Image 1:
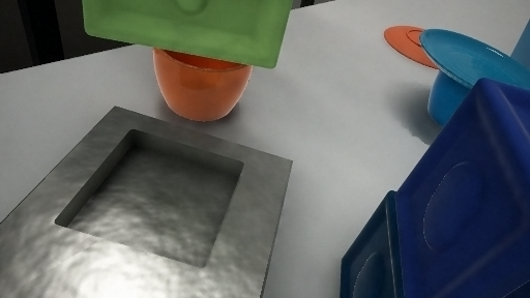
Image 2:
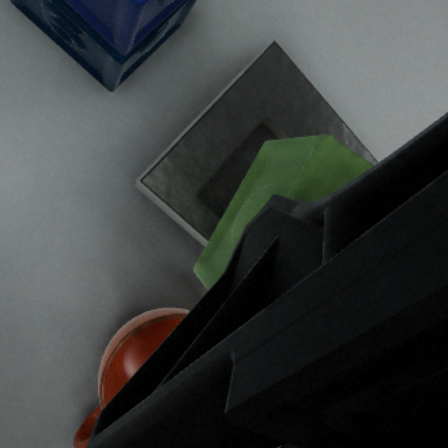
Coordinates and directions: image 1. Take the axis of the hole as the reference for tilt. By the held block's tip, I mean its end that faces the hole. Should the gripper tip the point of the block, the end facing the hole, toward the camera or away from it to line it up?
Away from it
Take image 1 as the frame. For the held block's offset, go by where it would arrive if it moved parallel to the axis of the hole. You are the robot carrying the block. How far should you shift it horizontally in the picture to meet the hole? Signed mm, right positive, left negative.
-8.7 mm
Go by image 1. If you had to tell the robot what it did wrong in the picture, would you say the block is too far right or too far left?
I'd say it's too far right.
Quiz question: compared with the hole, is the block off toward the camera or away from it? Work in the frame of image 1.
Away from it
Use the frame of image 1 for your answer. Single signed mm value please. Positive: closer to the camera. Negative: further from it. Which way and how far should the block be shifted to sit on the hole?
24.6
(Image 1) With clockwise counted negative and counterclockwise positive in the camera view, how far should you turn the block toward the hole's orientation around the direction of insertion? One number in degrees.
-13°
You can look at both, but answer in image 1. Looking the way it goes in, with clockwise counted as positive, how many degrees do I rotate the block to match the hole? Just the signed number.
+13
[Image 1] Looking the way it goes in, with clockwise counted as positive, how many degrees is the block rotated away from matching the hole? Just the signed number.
-13
